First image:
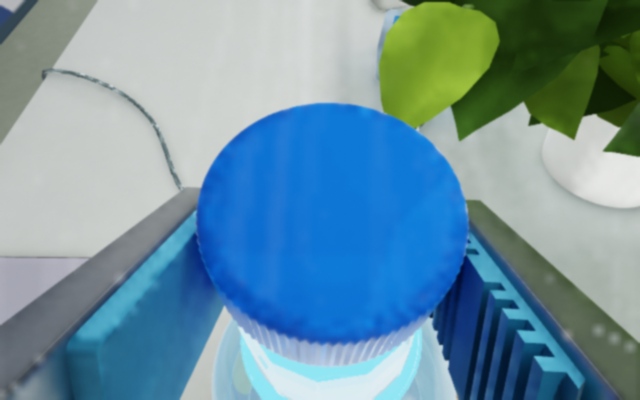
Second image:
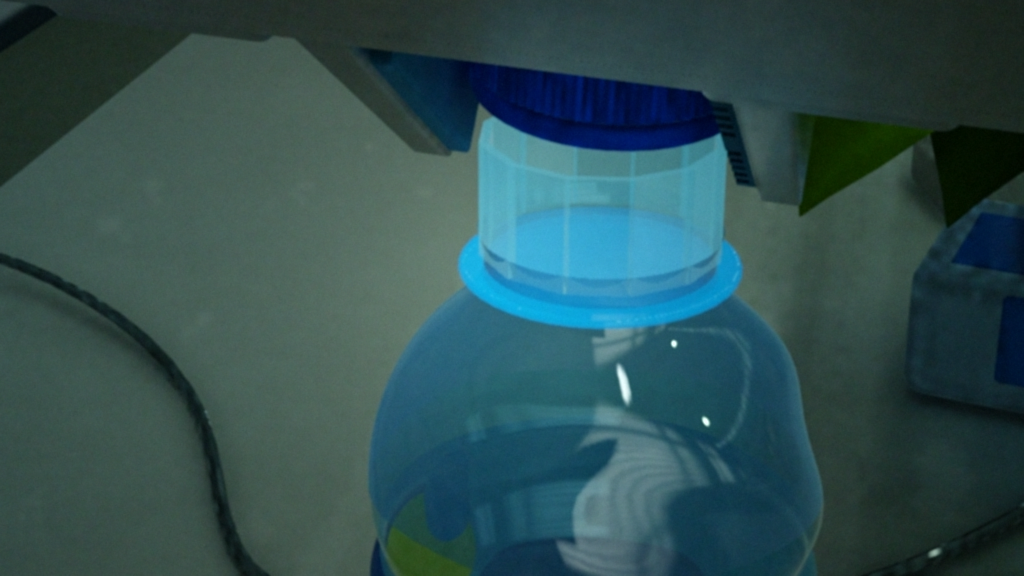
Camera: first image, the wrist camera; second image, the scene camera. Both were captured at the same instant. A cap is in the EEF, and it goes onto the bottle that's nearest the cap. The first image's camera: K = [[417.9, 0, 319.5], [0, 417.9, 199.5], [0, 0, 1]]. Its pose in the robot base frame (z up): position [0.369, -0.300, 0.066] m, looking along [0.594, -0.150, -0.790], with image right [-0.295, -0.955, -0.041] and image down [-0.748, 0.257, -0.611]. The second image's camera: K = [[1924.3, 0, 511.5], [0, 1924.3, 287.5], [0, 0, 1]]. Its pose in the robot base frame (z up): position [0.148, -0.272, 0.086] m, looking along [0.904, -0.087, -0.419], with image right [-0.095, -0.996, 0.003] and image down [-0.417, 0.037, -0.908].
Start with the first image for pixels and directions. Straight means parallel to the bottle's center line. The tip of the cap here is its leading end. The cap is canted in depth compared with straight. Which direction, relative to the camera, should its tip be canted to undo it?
Toward the camera
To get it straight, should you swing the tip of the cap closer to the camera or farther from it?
closer
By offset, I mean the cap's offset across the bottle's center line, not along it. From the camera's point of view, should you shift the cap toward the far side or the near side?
The near side
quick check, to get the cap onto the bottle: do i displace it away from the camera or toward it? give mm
toward the camera, 5.0 mm
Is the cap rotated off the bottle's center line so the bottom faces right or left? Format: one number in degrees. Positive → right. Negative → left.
-3.2
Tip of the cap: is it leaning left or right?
Left.
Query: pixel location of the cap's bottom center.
(328, 254)
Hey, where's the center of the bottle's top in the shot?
(328, 291)
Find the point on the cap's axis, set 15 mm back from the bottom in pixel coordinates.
(331, 216)
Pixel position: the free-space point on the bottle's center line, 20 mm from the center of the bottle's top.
(324, 234)
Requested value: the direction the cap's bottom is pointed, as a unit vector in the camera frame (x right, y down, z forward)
[-0.02, 0.51, 0.86]
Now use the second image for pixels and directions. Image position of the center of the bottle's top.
(602, 135)
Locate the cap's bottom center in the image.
(610, 87)
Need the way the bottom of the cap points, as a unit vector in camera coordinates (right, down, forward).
[-0.04, 0.84, 0.53]
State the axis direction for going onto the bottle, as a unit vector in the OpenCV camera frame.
[0.00, 0.91, 0.42]
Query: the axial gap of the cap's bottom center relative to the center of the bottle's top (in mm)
5.5 mm
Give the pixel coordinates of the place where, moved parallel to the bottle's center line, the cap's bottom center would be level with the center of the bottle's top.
(609, 123)
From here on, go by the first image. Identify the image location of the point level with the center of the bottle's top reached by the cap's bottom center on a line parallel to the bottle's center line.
(328, 268)
